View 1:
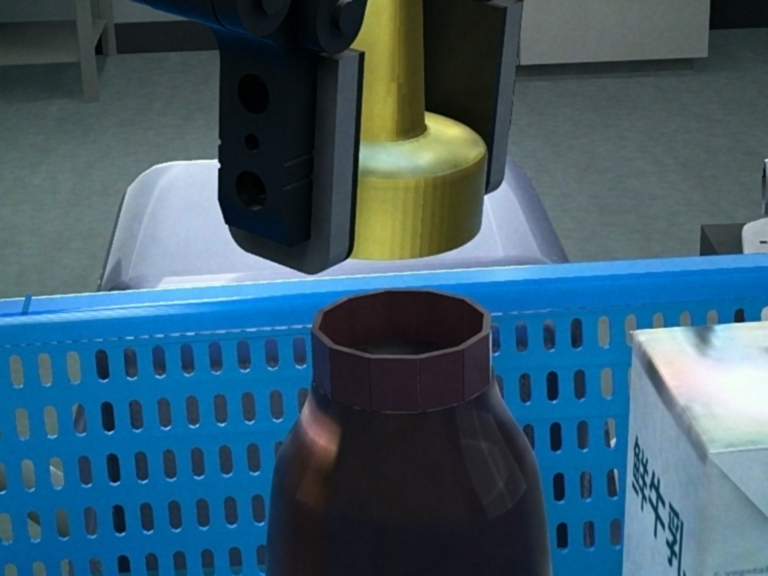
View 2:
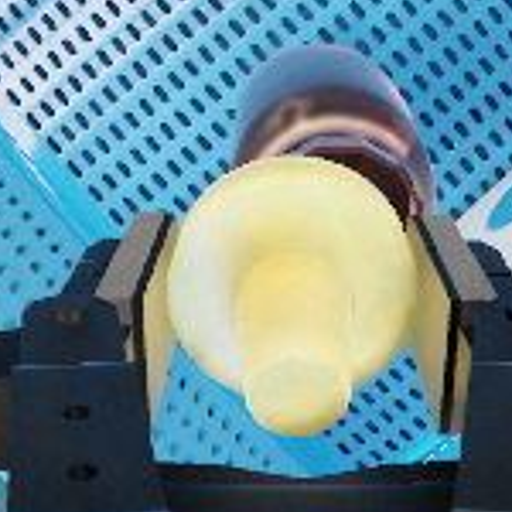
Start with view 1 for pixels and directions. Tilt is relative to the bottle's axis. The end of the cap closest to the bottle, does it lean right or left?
It leans left.
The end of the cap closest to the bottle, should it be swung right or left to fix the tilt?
It should be swung right.
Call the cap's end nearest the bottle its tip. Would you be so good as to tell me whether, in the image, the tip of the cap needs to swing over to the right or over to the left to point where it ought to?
It needs to swing 5° over to the right.
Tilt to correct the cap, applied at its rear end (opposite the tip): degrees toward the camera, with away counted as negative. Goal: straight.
-2°
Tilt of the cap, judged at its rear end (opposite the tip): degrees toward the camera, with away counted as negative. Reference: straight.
2°
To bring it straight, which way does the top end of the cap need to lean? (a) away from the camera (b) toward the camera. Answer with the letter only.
a
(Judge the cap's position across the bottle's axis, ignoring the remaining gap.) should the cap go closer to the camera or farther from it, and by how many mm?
farther from the camera, 8.0 mm
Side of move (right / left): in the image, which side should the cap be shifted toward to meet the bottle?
Right
